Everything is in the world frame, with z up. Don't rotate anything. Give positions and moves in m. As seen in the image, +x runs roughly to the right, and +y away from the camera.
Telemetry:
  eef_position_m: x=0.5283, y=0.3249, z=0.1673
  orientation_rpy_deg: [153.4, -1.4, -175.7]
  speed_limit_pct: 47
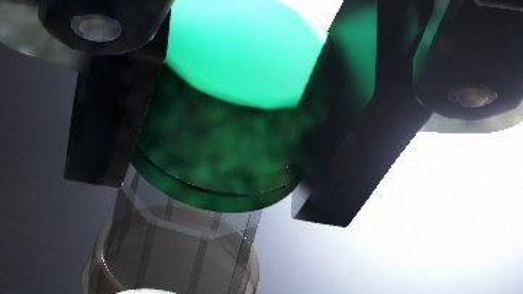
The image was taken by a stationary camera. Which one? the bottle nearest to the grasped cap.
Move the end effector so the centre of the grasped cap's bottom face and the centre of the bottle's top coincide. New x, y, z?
x=0.5276, y=0.3273, z=0.1572
